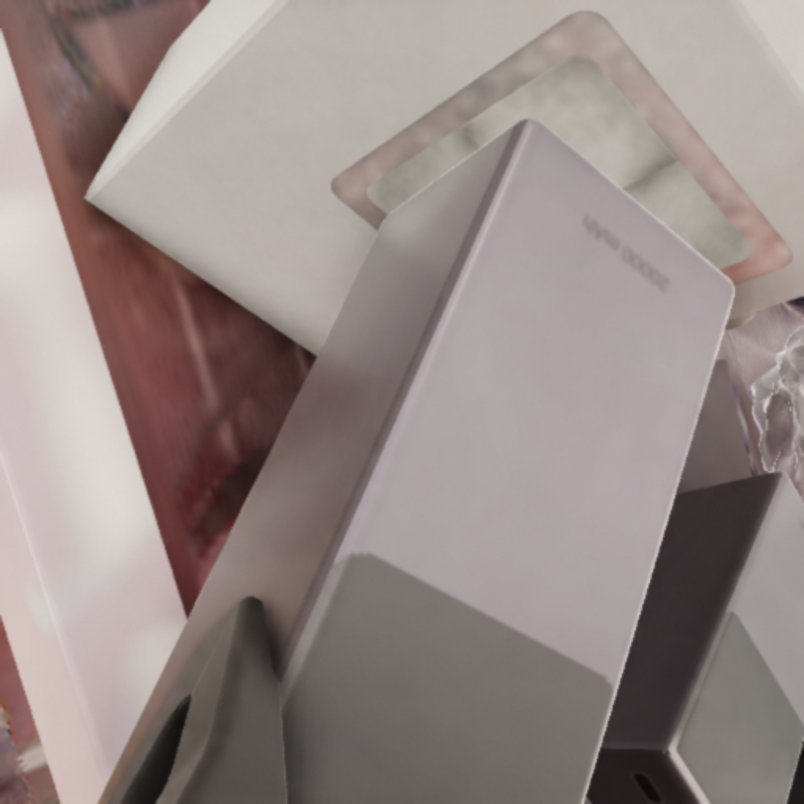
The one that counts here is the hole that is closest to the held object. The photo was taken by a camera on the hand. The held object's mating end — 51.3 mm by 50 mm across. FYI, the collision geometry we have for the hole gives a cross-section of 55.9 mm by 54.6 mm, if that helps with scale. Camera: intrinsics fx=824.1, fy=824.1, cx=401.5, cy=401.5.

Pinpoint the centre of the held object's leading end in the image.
(551, 243)
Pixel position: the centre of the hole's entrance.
(553, 222)
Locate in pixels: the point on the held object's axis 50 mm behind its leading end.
(458, 476)
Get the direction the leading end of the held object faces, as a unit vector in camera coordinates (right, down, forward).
[0.38, -0.86, 0.34]
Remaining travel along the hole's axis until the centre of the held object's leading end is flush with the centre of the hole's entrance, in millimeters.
5.9 mm
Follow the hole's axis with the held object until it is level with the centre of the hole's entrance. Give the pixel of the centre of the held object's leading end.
(555, 221)
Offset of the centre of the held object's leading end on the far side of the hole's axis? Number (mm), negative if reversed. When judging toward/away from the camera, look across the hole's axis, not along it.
-0.5
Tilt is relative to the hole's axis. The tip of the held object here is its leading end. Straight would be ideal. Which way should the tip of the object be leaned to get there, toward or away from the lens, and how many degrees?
Away from the lens, 8.0°
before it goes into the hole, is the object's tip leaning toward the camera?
yes
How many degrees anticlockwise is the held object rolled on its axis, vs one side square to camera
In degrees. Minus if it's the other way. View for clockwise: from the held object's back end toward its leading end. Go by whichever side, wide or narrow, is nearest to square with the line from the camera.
-28.3
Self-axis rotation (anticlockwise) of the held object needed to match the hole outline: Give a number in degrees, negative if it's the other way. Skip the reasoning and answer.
-9.8
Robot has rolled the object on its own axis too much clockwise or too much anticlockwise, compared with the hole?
anticlockwise
